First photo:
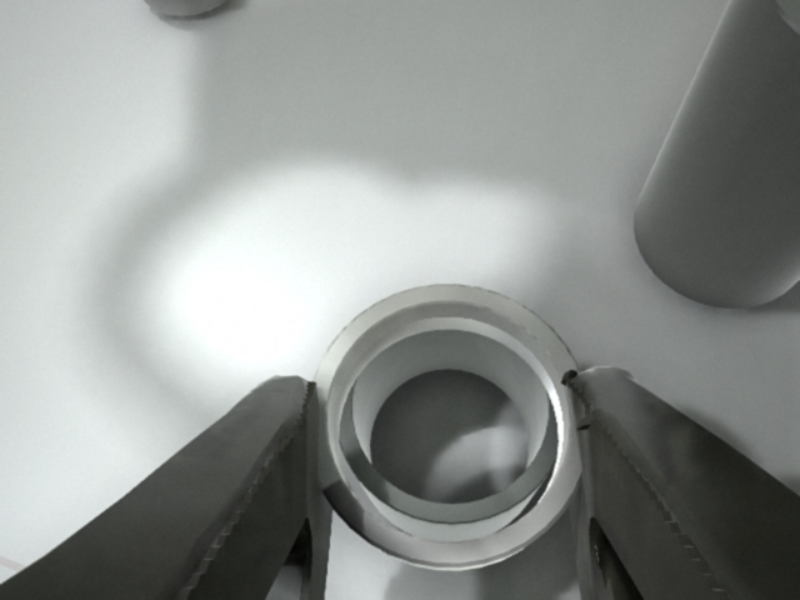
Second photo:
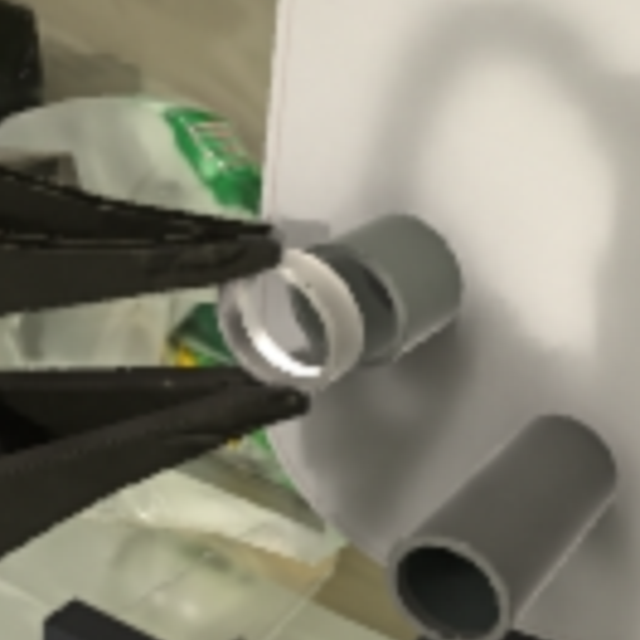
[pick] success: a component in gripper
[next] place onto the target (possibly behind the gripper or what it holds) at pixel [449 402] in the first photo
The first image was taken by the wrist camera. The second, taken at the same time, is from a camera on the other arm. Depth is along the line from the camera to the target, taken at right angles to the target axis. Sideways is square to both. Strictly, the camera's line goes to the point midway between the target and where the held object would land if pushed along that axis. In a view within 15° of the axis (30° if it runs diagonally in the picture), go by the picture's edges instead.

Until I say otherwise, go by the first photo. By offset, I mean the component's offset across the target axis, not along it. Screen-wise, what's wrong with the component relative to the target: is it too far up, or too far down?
It's too far down on the screen.
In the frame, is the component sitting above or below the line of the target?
Below
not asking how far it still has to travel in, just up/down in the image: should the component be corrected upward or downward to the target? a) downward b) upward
b
